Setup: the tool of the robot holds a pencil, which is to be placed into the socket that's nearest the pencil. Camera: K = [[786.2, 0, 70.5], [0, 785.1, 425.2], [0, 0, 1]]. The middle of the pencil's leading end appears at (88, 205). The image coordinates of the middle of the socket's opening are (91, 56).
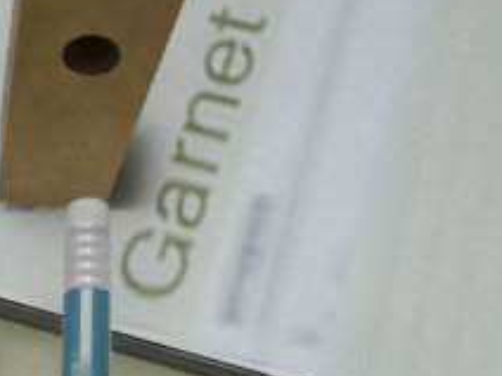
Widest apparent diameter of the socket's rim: 58 px
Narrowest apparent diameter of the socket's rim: 40 px
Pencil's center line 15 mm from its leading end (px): (87, 295)
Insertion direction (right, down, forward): [0.02, -0.97, 0.24]
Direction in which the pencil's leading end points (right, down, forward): [0.02, -0.97, 0.24]
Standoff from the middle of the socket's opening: 21.8 mm
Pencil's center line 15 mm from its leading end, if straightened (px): (87, 295)
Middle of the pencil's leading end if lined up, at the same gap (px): (89, 183)

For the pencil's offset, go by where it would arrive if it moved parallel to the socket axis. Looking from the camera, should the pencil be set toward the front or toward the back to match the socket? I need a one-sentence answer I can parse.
It should be set toward the front.

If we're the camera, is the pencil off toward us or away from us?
away from us
